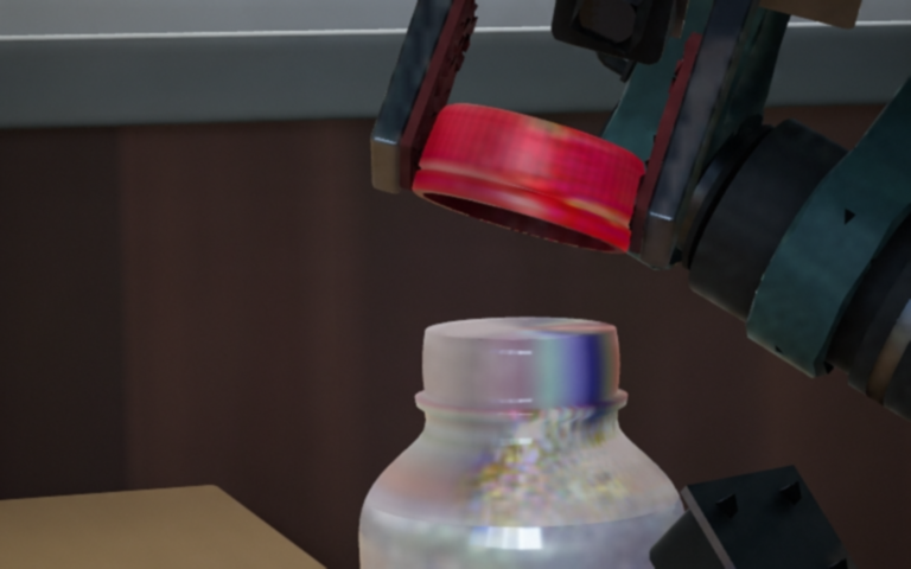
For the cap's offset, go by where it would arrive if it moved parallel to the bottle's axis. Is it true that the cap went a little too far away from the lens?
No

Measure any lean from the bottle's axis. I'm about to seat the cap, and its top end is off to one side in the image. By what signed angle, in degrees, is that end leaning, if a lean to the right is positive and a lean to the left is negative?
17°

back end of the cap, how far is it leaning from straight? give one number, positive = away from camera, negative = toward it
+10°
